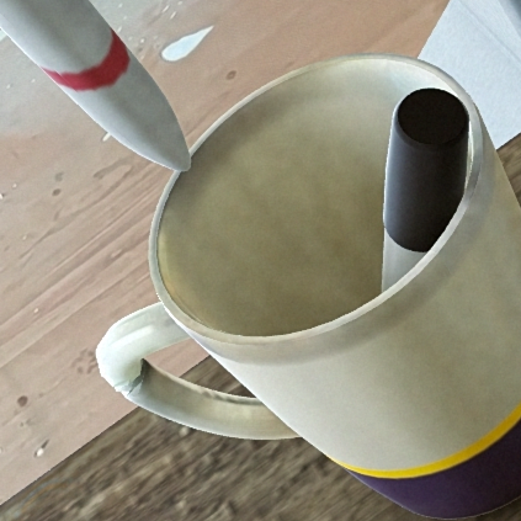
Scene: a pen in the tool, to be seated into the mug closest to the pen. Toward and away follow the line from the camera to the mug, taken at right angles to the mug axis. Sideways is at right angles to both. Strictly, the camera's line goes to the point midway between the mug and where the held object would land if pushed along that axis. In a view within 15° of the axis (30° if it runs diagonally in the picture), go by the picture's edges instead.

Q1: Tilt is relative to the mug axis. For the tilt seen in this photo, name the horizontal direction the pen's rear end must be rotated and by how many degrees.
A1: Right, 3°

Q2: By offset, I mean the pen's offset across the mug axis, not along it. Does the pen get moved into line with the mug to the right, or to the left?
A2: right

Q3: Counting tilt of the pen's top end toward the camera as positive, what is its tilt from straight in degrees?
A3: 5°

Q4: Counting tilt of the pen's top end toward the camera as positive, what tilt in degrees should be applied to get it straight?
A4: -5°

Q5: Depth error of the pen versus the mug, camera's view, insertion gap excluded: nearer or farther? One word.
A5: farther

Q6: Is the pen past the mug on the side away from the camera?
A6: Yes

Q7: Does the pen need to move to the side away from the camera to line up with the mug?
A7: No
